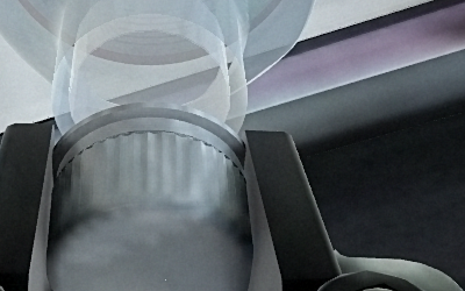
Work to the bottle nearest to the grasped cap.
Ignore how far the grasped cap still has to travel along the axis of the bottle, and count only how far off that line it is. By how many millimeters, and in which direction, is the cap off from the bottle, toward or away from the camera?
5 mm away from the camera

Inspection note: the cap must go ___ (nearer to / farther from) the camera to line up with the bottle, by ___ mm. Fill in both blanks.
Nearer to, 5 mm

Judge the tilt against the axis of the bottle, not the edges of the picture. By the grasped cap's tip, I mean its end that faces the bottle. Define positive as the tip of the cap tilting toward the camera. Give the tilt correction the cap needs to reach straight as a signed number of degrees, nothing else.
-8

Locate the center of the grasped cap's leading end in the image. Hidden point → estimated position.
(150, 179)

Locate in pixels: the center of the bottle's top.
(149, 102)

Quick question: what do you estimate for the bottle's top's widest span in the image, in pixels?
162

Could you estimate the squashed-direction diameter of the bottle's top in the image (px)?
136

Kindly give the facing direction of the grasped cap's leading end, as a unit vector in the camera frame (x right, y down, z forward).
[0.00, -0.71, 0.70]

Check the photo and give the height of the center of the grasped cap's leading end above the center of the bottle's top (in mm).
11

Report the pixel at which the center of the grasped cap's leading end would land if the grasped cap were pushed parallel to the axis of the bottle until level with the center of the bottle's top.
(150, 130)

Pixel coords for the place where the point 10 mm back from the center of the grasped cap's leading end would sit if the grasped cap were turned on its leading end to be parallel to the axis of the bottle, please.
(149, 228)

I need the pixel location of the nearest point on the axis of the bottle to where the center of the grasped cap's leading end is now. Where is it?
(148, 149)
